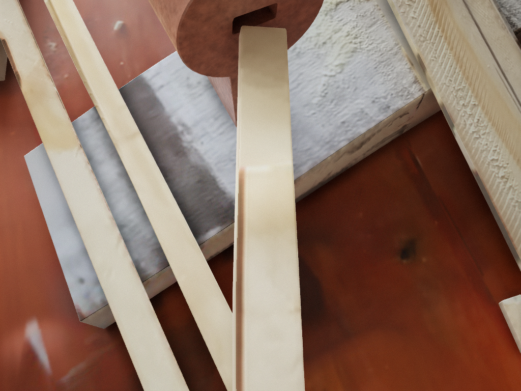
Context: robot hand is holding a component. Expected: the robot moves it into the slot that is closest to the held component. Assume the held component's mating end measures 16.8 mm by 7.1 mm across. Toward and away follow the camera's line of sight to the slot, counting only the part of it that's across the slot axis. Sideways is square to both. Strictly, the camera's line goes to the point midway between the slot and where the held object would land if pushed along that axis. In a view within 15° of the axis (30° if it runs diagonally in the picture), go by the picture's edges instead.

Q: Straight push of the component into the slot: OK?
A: Not yet. Tilt the component's rear end 24° to the right and 12° further from the camera, pivoting on its leading end. Turn it 6° anticlockwise, as seen from its rear end. Then push it straight in.
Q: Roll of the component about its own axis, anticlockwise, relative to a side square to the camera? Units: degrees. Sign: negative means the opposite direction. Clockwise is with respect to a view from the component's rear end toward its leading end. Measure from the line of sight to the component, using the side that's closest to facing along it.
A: -10
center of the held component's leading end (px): (262, 31)
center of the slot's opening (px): (254, 18)
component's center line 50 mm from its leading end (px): (264, 152)
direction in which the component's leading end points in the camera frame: [-0.01, -0.90, 0.44]
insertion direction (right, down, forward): [-0.46, -0.81, 0.37]
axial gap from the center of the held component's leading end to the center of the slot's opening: 6.7 mm
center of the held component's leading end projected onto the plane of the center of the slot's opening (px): (254, 18)
